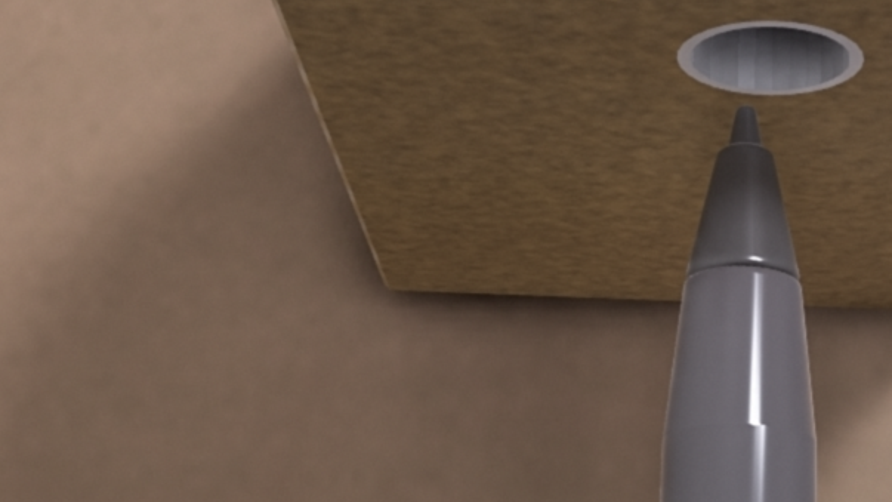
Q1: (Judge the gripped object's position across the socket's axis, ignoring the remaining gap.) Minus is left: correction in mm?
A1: 2 mm

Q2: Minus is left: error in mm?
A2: -2 mm

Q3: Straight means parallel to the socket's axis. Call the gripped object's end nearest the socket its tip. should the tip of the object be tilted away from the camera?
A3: no

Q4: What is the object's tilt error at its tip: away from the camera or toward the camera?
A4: The tip is off by 3° away from the camera.
